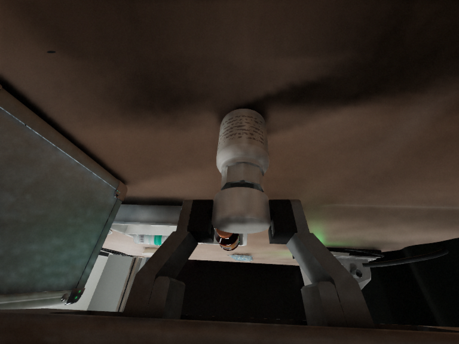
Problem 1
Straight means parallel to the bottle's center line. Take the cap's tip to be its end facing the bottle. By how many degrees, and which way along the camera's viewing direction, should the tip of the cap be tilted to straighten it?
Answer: 2.0° toward the camera

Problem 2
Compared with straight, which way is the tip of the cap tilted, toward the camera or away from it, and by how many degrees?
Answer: Away from the camera, 2.0°

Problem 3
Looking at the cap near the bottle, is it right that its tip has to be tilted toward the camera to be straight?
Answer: Yes
